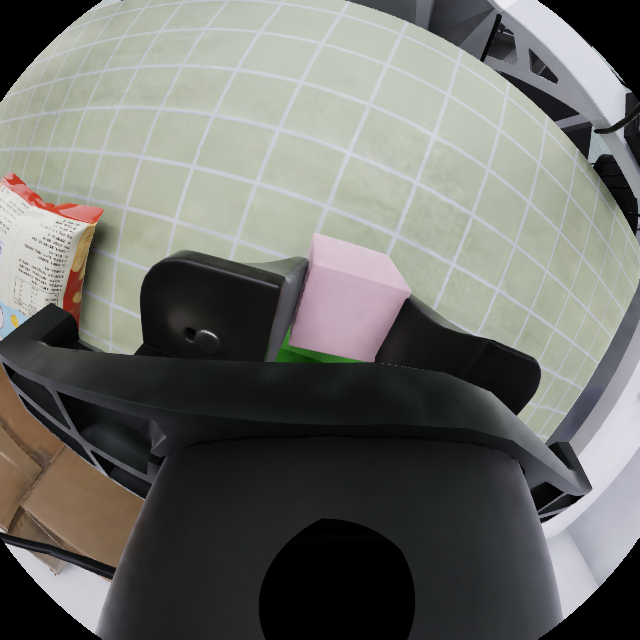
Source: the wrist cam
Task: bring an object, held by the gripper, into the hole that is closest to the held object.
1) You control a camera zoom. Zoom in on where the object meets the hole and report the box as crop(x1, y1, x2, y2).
crop(210, 190, 430, 410)
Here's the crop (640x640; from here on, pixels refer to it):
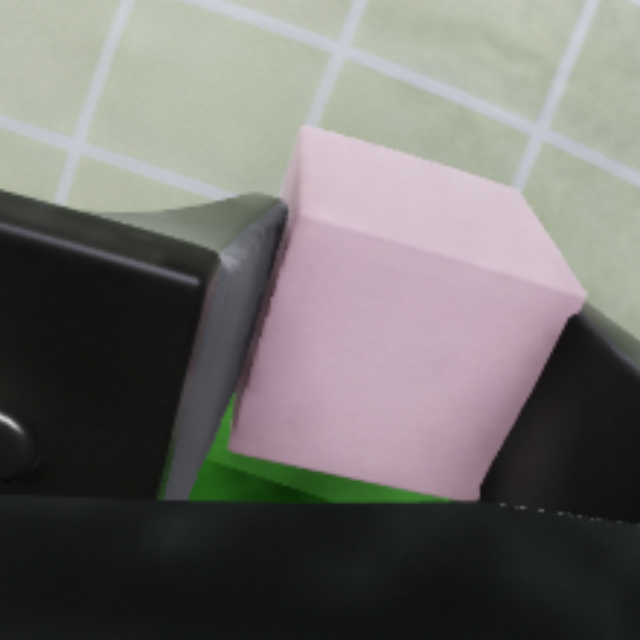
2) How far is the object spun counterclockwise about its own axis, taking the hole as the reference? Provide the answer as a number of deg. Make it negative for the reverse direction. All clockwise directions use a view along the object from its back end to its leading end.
5
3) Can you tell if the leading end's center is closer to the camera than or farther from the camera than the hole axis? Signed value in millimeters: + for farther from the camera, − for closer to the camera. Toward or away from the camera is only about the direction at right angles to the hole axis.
2.7
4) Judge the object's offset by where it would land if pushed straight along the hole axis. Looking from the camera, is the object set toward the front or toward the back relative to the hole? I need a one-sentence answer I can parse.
It is set toward the back.
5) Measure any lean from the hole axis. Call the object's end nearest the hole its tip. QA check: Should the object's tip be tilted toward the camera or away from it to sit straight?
The tip should be tilted 15° toward the camera.
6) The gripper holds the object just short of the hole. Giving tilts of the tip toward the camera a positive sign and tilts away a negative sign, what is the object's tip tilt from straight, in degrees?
-15°
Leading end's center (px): (350, 404)
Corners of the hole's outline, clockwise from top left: (179, 449), (369, 512), (386, 633), (140, 557)
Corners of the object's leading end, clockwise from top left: (243, 318), (441, 367), (476, 507), (226, 455)
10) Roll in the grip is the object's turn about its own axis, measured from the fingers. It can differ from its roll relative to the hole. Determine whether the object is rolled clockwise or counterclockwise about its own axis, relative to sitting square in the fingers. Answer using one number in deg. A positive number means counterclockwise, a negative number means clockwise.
6
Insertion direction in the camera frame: [-0.36, 0.88, 0.30]
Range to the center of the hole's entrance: 12.3 cm
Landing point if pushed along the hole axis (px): (295, 534)
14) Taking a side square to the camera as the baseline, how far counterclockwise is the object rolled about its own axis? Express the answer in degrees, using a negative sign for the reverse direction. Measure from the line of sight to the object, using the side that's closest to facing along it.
15
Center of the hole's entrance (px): (271, 533)
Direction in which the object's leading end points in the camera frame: [-0.28, 0.79, 0.54]
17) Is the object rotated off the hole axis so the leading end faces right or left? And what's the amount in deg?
1° right
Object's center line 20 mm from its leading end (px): (394, 291)
